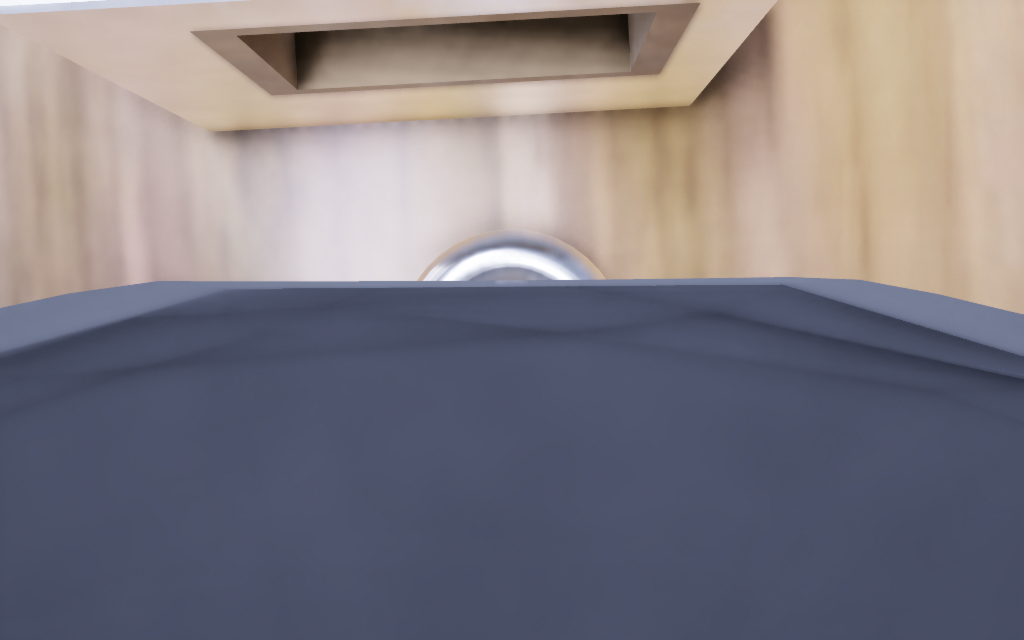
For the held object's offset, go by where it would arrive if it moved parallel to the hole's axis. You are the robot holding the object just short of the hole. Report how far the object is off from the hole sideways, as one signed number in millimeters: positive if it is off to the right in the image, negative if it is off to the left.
+5 mm
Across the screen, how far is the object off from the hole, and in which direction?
5 mm to the right
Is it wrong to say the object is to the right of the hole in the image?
No
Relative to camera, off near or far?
Far
